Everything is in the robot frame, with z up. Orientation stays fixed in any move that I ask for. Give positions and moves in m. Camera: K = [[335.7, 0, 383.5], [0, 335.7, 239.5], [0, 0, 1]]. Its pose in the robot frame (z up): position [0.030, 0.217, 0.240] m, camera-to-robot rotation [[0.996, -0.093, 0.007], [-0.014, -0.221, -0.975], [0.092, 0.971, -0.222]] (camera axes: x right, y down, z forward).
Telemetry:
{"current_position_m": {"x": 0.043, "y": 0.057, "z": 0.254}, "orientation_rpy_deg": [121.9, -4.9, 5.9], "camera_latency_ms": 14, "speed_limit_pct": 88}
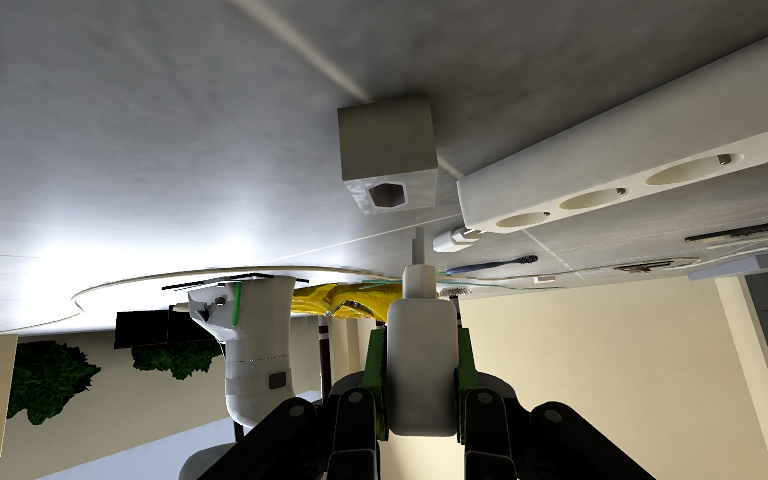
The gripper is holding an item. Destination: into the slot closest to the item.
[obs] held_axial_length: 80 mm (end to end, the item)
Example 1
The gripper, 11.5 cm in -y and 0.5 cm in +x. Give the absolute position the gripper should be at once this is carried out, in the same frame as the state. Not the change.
{"x": 0.048, "y": -0.058, "z": 0.254}
